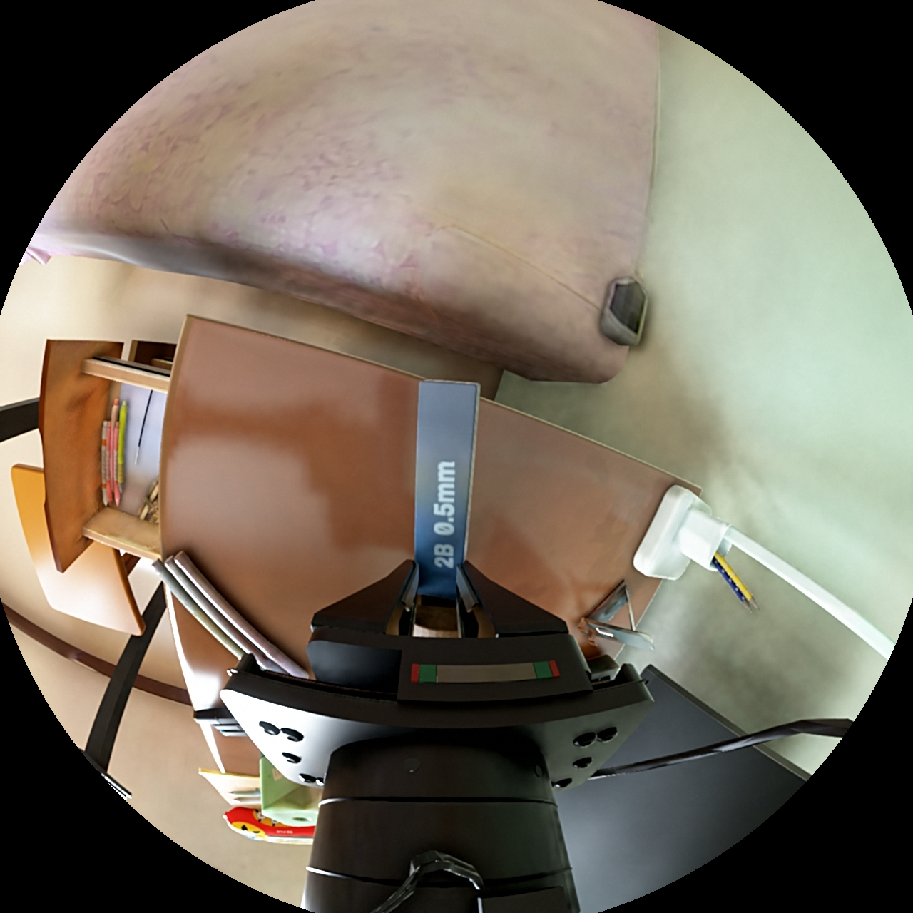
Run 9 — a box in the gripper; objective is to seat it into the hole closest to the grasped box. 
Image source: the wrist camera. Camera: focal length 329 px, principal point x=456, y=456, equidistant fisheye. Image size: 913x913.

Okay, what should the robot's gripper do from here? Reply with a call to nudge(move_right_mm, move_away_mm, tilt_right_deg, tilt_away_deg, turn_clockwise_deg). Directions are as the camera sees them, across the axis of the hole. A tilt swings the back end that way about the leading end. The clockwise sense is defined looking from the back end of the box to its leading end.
nudge(1.9, -0.6, 1, 1, -8)
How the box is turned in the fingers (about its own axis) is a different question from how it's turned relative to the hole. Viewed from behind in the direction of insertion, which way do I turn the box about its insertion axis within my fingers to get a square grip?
Anticlockwise
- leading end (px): x=439, y=589
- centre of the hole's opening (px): x=442, y=597
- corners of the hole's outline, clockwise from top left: x=421, y=587, x=465, y=591, x=465, y=608, x=417, y=604
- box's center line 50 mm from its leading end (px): x=444, y=500
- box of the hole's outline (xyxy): [417, 587, 465, 608]
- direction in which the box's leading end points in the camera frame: [-0.06, 0.96, 0.27]
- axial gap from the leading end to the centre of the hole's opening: 0.50 cm
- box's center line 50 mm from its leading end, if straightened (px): x=445, y=500
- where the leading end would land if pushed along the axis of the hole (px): x=438, y=596
